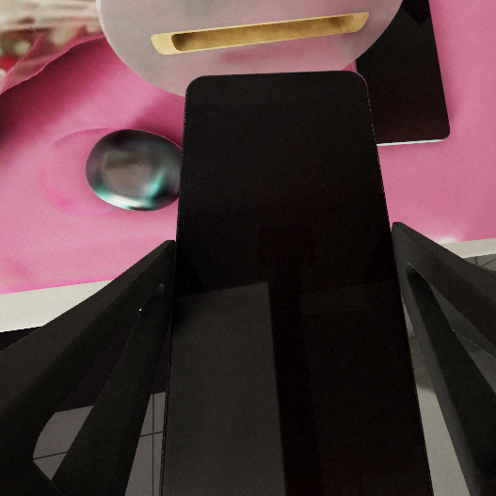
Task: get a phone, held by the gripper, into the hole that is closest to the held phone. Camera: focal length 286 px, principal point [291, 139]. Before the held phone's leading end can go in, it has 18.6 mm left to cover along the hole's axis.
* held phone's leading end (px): [277, 75]
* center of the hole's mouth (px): [268, 32]
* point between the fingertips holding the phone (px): [285, 243]
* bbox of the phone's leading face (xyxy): [195, 68, 357, 82]
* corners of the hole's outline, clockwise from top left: [169, 34], [355, 14], [347, 31], [176, 52]
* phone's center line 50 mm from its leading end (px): [282, 183]
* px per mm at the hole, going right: 2.2
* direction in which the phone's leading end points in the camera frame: [-0.06, -0.95, 0.32]
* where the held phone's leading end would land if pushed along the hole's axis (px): [268, 42]
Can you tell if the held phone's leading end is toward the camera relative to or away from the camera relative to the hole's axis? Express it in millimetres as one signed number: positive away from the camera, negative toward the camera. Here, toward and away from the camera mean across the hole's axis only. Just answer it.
7.0
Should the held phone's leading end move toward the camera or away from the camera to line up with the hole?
toward
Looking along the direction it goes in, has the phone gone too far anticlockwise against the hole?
Yes
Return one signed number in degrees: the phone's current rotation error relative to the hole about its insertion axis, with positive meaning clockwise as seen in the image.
-7
